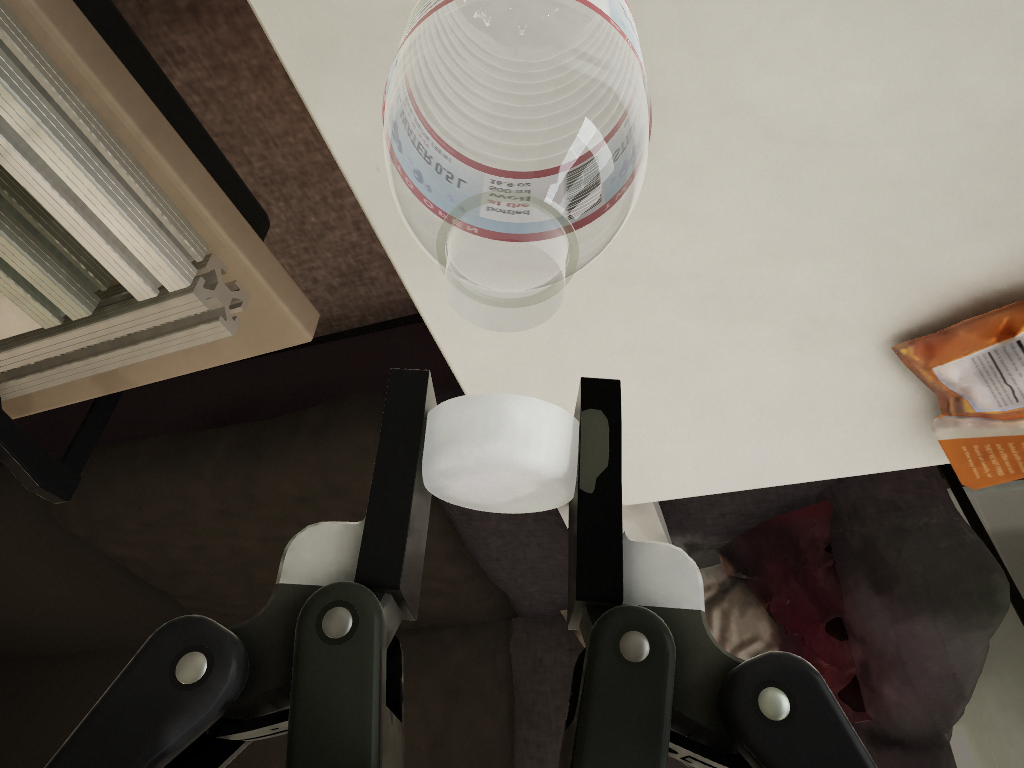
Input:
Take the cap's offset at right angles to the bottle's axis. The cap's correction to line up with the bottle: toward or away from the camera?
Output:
Toward

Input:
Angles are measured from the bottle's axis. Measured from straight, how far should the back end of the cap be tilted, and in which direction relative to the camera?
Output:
14°, toward the camera

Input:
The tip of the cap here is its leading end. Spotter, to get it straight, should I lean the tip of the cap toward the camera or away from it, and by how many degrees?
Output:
Away from the camera, 14°

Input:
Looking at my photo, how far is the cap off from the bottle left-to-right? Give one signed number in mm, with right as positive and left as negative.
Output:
+2 mm
